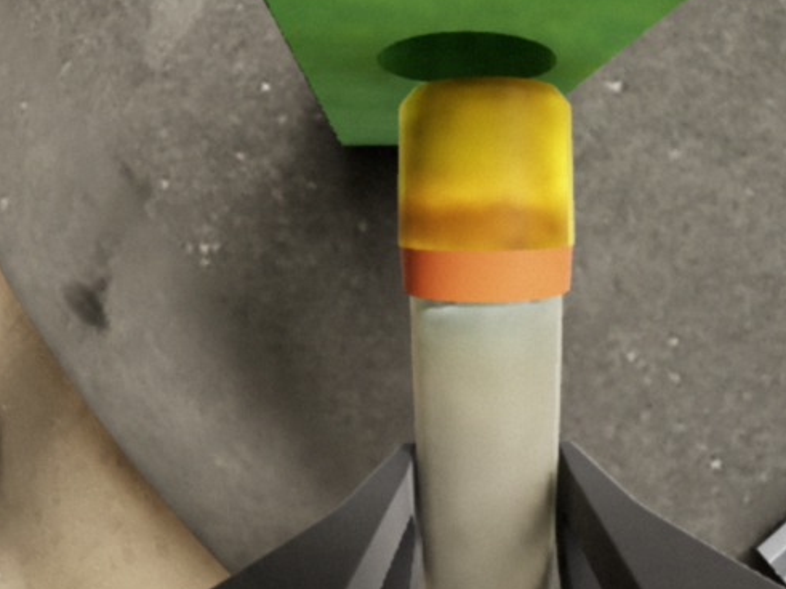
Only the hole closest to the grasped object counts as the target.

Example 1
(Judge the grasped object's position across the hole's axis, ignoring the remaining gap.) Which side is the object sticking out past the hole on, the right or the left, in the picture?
right
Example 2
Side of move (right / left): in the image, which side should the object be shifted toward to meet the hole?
Left
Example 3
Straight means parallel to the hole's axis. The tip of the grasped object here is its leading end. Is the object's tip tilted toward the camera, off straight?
Yes.
